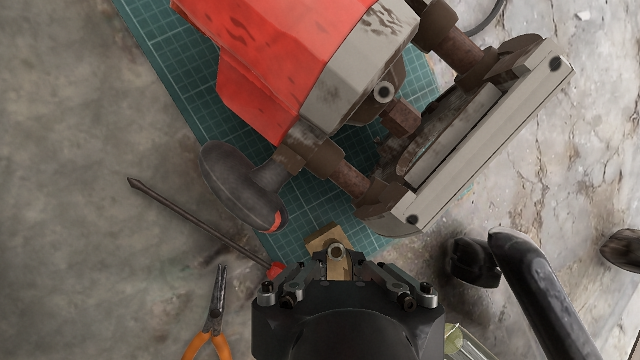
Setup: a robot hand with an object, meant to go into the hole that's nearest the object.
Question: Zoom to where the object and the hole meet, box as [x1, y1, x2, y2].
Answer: [290, 210, 390, 310]
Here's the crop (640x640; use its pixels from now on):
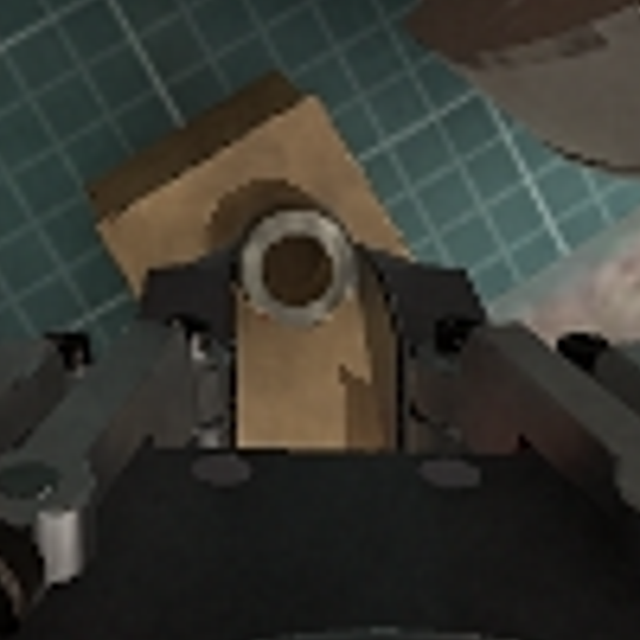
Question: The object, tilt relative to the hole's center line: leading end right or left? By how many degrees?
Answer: Right, 3°
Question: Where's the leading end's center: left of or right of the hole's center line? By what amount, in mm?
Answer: Right, 3.2 mm
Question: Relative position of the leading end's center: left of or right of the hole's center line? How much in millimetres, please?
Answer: Right, 3.2 mm
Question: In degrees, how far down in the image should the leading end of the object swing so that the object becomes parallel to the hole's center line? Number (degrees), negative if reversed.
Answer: 6
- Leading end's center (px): [292, 254]
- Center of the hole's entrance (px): [268, 243]
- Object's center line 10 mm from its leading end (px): [296, 266]
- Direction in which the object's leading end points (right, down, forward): [0.02, 0.12, 0.99]
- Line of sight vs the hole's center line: 6°
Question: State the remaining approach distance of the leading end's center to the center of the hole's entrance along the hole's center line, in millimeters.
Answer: Unclear when looking along the axis: about 0 to 15 mm. A side view would settle it.
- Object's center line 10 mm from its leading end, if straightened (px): [299, 259]
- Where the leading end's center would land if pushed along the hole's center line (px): [289, 251]
